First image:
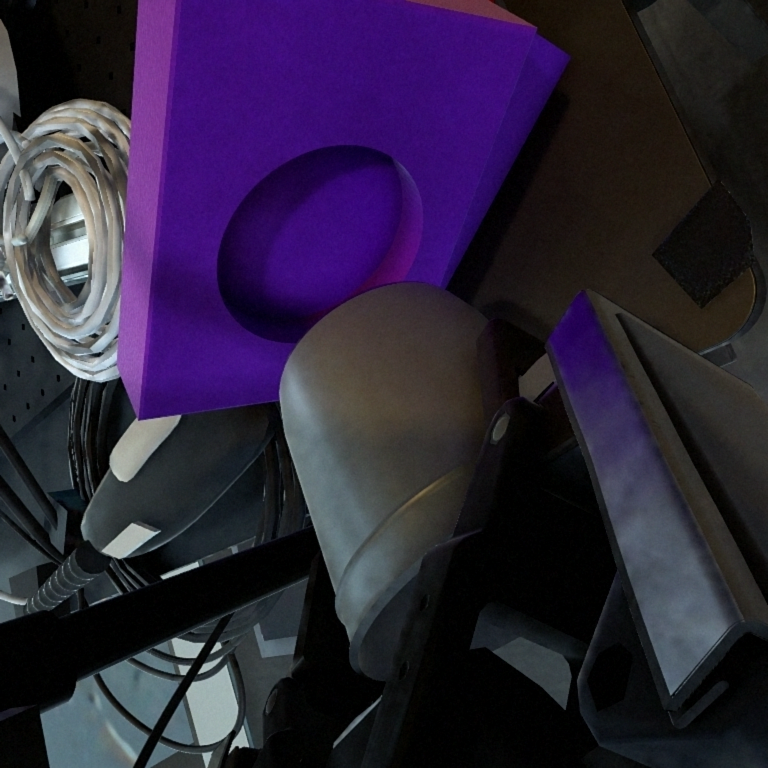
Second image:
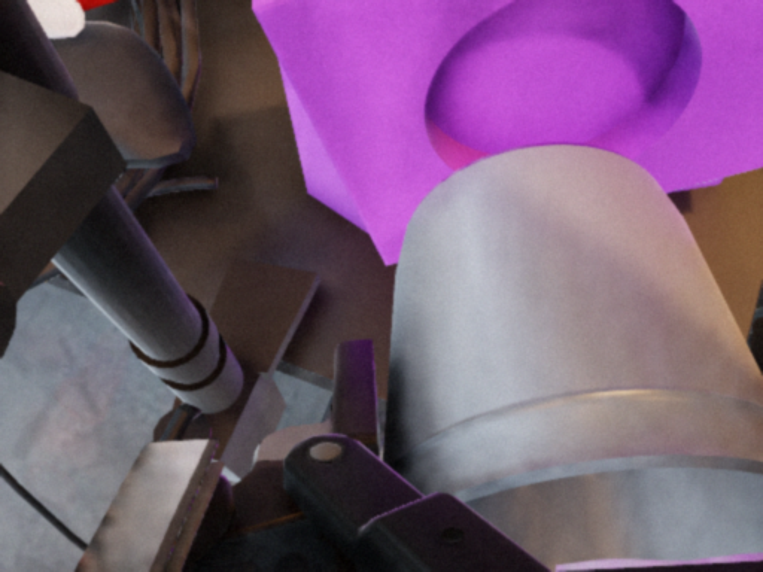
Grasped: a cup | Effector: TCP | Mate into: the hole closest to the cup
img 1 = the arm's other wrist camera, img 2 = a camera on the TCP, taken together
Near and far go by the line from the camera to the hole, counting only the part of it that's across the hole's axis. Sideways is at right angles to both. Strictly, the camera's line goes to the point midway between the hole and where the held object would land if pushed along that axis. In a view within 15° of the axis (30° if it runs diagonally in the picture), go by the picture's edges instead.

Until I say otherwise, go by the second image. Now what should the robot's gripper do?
Swing the cup's rear end 3° right and 2° farther from the camera, pivoting on its leading end. Move the cup 15 mm right and 2 mm closer to the camera. Then push it straight in.
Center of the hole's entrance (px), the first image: x=326, y=253
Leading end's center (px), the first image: x=374, y=361
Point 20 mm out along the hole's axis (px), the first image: x=357, y=292
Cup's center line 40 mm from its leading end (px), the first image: x=443, y=471
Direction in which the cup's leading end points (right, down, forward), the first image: [-0.43, -0.68, 0.59]
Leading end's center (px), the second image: x=532, y=231
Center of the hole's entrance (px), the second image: x=561, y=99
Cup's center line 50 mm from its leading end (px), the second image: x=572, y=437
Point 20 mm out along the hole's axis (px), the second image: x=581, y=161
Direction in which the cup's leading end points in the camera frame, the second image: [-0.05, -0.81, 0.58]
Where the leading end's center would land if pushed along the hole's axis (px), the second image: x=504, y=124
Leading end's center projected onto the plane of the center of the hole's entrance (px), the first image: x=323, y=294

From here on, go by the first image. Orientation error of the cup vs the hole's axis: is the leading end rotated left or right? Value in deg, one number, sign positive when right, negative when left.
4
